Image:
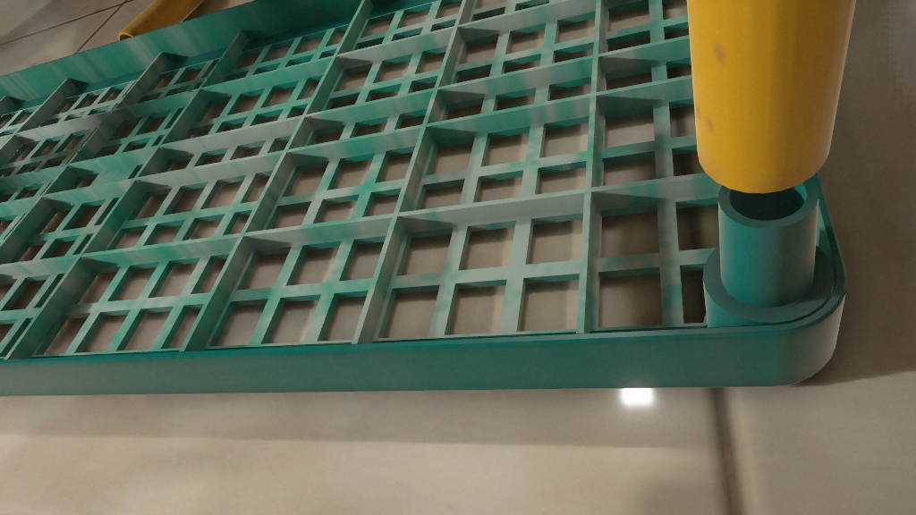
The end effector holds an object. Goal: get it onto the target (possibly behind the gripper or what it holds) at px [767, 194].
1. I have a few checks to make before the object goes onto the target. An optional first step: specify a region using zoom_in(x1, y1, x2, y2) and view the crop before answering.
zoom_in(520, 0, 910, 390)
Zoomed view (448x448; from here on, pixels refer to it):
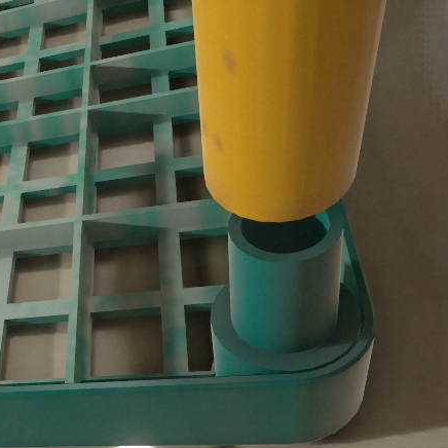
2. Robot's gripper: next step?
Tilt the object's top 7° further from the camera, pivoting on its lower end. Move the object 1.0 mm to the right and 2.1 mm nearer to the camera. Then slide it straight on.
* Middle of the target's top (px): [284, 224]
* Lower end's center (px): [277, 167]
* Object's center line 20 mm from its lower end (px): [282, 57]
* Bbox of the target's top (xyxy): [228, 188, 344, 261]
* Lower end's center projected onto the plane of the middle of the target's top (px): [277, 214]
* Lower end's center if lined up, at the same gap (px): [285, 177]
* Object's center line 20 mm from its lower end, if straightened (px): [278, 44]
